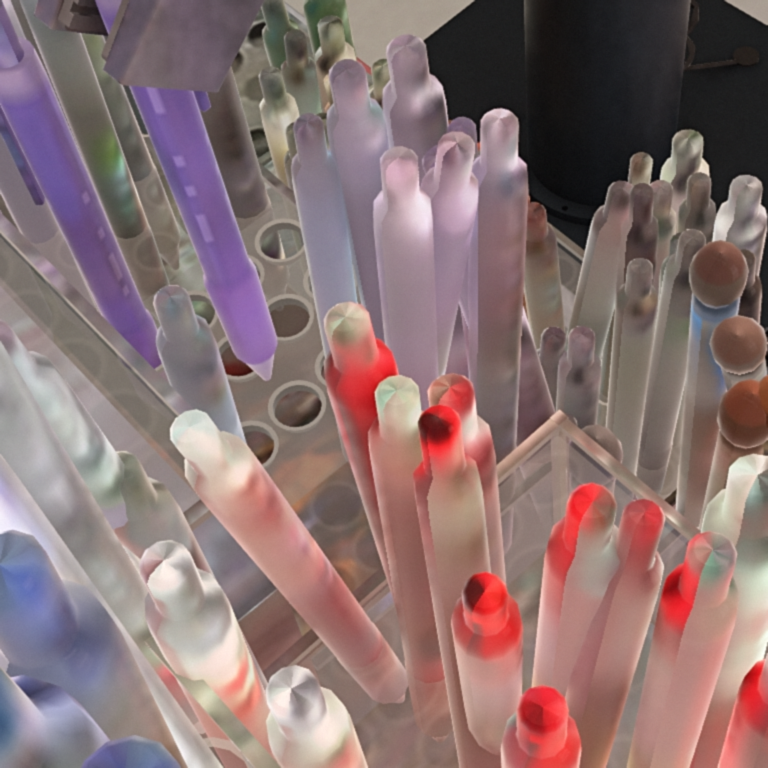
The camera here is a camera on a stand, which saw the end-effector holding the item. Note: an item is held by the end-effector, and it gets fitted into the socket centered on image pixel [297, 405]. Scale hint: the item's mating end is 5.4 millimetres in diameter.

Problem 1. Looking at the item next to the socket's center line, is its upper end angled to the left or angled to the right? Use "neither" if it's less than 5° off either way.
neither
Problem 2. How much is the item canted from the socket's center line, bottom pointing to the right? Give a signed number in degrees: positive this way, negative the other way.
+1.5
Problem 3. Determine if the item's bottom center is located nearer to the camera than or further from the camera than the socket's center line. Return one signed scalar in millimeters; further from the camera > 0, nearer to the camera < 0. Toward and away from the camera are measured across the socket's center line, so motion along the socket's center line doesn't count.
+8
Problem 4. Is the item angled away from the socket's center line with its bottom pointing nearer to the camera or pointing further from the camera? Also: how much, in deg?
further, 1.9°
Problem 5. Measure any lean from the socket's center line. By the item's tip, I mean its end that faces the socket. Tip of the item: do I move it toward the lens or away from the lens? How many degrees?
Toward the lens, 1.9°
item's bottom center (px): x=267, y=379
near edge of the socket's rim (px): x=303, y=425
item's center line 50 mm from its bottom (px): x=223, y=258
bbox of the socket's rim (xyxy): [272, 384, 321, 426]
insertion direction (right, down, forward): [0.10, 0.53, 0.84]
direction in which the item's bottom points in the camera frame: [0.11, 0.49, 0.86]
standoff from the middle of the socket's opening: 1 mm
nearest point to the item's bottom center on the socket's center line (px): x=296, y=402
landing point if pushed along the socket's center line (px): x=268, y=382
